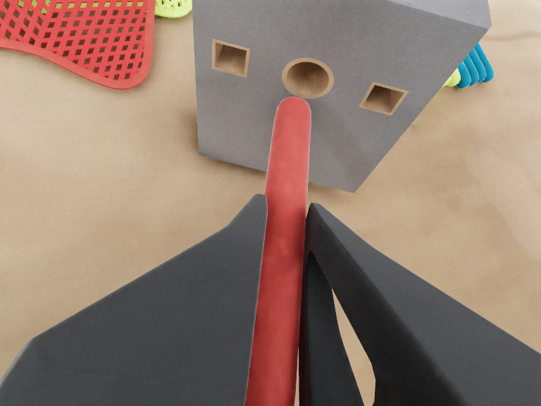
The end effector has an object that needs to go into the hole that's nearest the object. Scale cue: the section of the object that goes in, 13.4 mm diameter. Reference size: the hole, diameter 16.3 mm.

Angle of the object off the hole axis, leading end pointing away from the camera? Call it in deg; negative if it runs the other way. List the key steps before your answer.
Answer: If it were straight, the object would be seen about 48° from end-on
It's seen about 46° from end-on
Its back end leans 48 - 46 = 2° toward the camera, so its leading end points away from the camera
Final answer: +2
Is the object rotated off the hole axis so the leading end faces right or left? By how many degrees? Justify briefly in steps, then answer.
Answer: Leading end at [294, 107]
50 mm back along its center line: [281, 233]
If it were straight, that would be at [268, 233]
The difference has a component of 13.4 px right
At about 3.36 px/mm, that's 13.4 / 3.36 = 4.0 mm
Its back end leans asin(4.0 / 50) = 5° that way, so its leading end points left
Final answer: Left, 5°
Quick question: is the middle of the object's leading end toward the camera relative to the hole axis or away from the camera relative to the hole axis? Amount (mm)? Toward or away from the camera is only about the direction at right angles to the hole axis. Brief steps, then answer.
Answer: Leading end at [294, 107], hole at [307, 79]
Gap along the axis ≈ 14.6 mm
Pushed straight in, it lands at [299, 78]
Its miss has a component of 0.6 px away from the camera
Scale that way ≈ 2.03 px/mm
Offset = 0.6 / 2.03 = 0.3 mm
Final answer: Away, 0.3 mm
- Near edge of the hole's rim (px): [311, 62]
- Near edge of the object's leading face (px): [296, 95]
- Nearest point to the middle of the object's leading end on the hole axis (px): [301, 108]
